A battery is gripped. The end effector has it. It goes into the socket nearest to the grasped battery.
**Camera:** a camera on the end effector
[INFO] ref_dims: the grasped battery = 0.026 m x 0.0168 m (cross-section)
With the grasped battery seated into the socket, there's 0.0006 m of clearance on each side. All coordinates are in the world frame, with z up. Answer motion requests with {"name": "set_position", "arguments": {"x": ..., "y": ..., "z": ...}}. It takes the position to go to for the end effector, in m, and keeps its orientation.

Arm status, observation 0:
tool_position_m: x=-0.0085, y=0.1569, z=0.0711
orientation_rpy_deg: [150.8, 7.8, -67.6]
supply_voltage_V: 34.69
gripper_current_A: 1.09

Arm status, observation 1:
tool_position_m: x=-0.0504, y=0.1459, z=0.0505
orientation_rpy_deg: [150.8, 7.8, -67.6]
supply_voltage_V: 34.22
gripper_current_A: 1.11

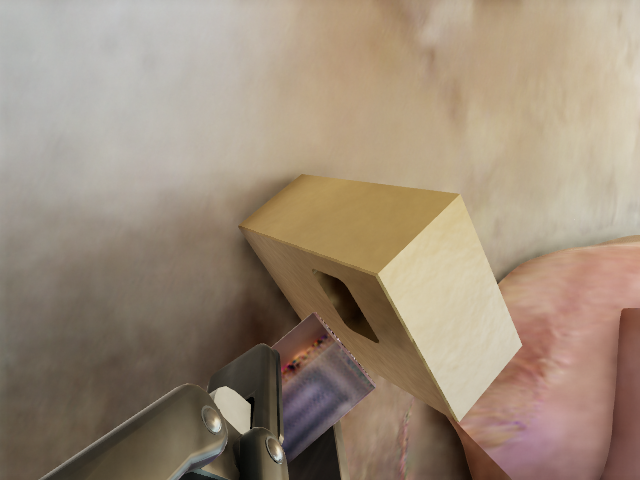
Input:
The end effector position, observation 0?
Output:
x=-0.0085, y=0.1569, z=0.0711
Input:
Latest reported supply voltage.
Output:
34.22 V
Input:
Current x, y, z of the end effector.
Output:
x=-0.0504, y=0.1459, z=0.0505
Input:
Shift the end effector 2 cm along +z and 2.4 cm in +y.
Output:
{"name": "set_position", "arguments": {"x": -0.0504, "y": 0.1699, "z": 0.0705}}
